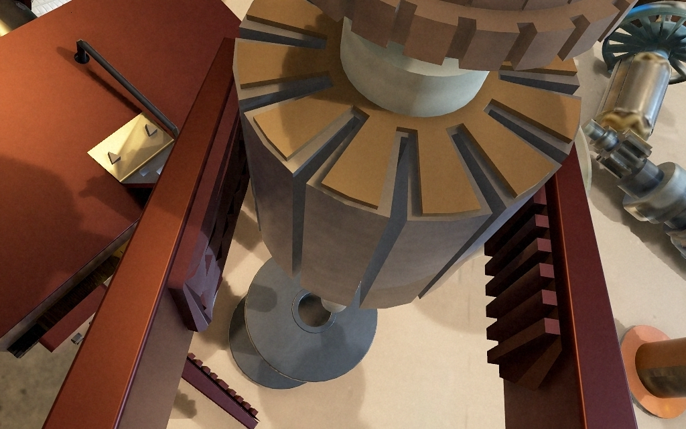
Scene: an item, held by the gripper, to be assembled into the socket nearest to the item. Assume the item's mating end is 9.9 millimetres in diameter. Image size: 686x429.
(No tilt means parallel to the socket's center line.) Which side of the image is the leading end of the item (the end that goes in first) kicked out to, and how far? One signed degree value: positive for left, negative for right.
-13°

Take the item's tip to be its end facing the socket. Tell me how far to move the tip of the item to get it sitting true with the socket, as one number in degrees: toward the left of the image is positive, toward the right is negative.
13°

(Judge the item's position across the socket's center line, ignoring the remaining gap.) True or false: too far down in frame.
True

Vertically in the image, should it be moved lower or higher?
Higher

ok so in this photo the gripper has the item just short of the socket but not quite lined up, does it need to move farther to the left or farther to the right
farther to the left

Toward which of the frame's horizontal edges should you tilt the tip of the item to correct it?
Toward the top edge

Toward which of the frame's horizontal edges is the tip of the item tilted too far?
Toward the bottom edge

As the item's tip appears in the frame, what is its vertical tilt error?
Tip tilted down
